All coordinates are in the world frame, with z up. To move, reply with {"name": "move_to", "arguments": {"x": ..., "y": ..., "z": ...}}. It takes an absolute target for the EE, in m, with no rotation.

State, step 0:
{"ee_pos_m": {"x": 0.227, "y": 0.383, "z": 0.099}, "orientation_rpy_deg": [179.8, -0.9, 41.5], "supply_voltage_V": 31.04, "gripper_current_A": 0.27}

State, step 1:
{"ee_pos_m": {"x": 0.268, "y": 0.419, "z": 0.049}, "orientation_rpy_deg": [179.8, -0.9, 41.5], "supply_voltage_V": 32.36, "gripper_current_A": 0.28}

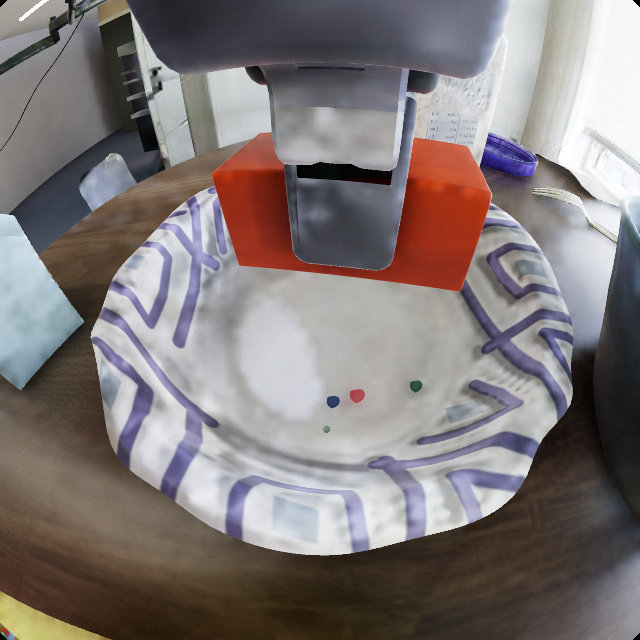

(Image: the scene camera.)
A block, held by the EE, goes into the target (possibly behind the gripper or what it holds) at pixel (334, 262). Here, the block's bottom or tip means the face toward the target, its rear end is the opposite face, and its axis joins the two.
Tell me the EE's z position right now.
0.049
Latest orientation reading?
[179.8, -0.9, 41.5]
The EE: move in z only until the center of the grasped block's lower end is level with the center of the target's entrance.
{"name": "move_to", "arguments": {"x": 0.268, "y": 0.419, "z": 0.044}}
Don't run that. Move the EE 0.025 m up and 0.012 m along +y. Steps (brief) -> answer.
Now at {"x": 0.268, "y": 0.419, "z": 0.049}
Move by {"x": 0.000, "y": 0.012, "z": 0.025}
x: 0.268 + 0.000 = 0.268
y: 0.419 + 0.012 = 0.431
z: 0.049 + 0.025 = 0.074
So: {"name": "move_to", "arguments": {"x": 0.268, "y": 0.431, "z": 0.074}}
